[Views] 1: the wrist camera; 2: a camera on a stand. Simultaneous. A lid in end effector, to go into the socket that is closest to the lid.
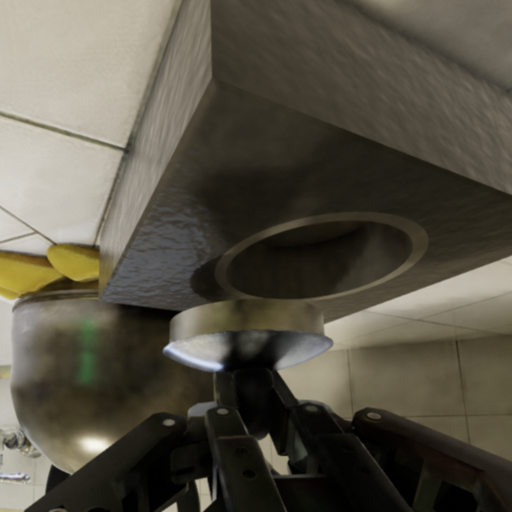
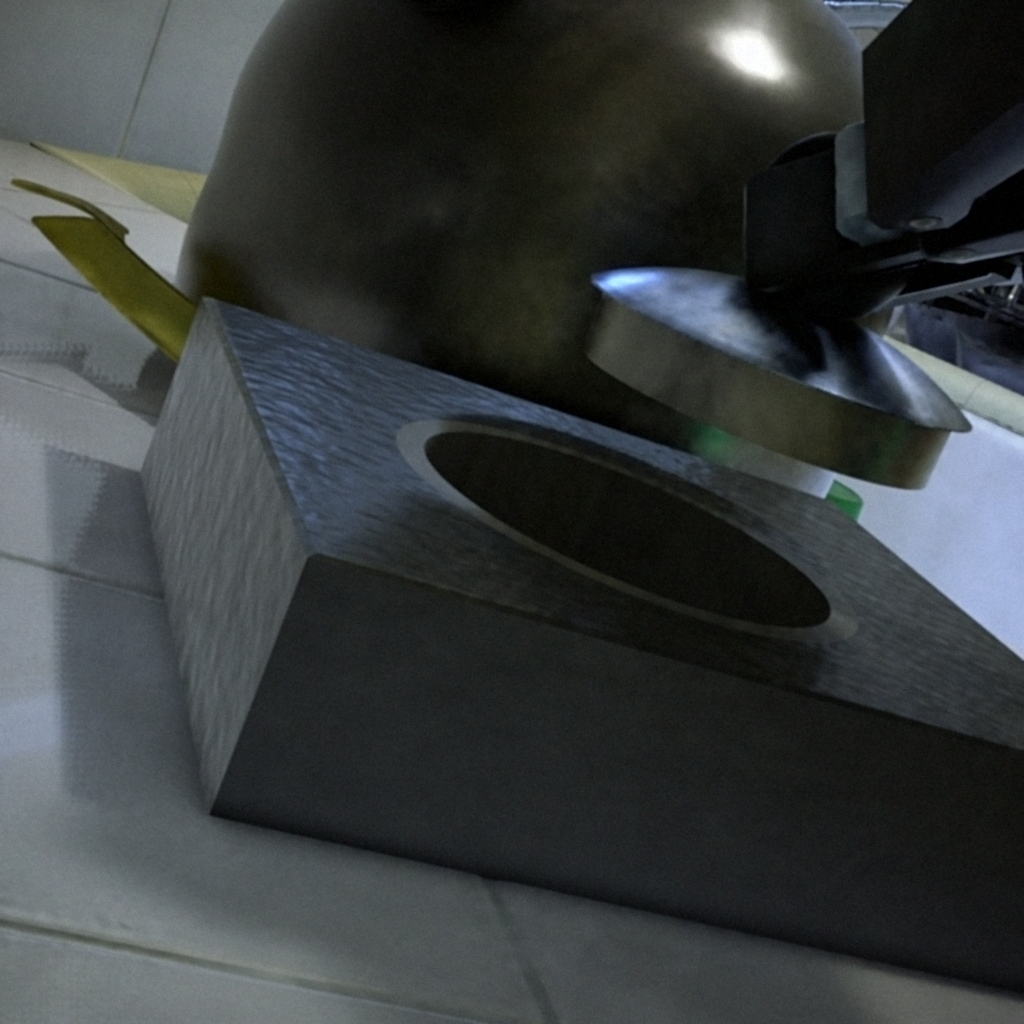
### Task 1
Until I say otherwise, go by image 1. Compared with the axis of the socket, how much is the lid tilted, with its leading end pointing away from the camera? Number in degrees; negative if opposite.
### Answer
-1
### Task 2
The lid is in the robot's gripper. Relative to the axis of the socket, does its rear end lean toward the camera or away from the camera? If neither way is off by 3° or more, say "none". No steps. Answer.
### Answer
none
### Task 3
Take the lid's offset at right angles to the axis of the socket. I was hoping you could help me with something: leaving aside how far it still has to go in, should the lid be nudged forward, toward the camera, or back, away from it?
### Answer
forward
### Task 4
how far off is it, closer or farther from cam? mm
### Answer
farther, 0.9 mm
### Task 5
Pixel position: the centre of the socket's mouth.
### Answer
(311, 269)
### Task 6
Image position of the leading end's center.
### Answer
(243, 323)
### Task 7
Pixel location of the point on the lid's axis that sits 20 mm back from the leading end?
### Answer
(245, 366)
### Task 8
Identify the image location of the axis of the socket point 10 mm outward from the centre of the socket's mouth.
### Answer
(313, 290)
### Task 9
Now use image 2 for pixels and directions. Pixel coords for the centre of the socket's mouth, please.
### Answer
(628, 523)
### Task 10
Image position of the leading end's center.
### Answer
(753, 413)
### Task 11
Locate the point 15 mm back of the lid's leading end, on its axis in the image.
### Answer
(785, 338)
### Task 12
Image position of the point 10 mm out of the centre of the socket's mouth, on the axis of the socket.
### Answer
(650, 471)
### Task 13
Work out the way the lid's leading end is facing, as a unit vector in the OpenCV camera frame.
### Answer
[-0.35, 0.91, 0.23]
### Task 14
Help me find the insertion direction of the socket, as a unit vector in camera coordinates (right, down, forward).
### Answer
[-0.37, 0.90, 0.24]
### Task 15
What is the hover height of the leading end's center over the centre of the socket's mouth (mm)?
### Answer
22.1
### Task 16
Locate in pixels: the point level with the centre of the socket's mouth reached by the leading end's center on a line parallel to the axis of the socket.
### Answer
(706, 520)
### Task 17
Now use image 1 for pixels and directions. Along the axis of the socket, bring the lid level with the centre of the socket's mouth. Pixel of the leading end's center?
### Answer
(242, 277)
